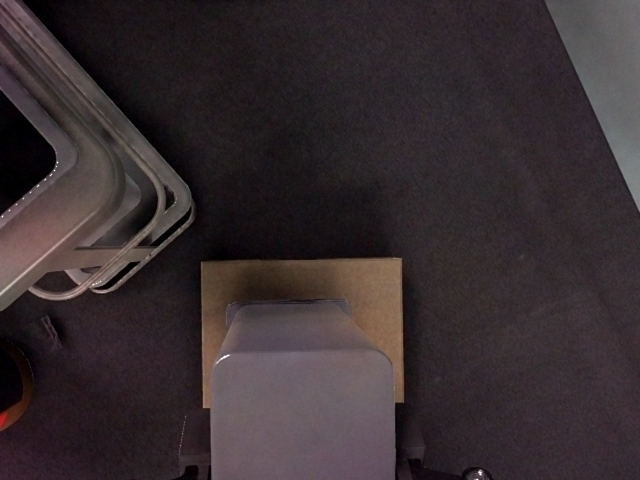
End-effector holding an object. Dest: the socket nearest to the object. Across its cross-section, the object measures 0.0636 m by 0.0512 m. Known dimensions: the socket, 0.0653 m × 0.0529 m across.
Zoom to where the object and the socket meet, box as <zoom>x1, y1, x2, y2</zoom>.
<zoom>110, 170, 420, 480</zoom>
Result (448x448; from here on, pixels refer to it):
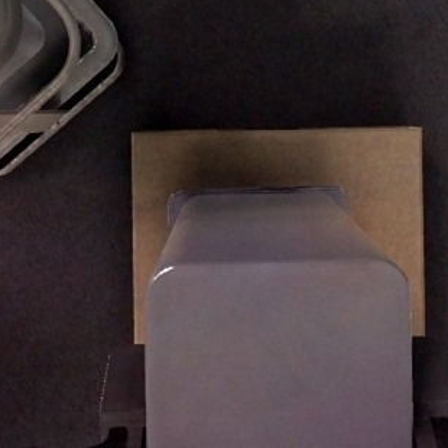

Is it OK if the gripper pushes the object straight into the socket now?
Not yet. Move the object 2.6 mm toward the bottom of the picture. Then push it straight in.

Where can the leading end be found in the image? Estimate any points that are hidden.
[260, 299]

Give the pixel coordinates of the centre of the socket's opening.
[256, 294]

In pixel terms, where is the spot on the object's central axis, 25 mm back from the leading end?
[263, 317]

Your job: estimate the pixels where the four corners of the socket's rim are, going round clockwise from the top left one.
[167, 189], [340, 185], [344, 398], [170, 405]

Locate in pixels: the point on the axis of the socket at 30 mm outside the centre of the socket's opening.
[259, 314]

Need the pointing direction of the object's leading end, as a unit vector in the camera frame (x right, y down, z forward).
[-0.07, 0.01, 1.00]

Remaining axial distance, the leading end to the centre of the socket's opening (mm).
Can't tell exactly when looking along the axis: probably 17 to 48 mm. A side view would help.

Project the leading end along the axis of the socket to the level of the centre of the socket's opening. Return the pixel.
[258, 285]
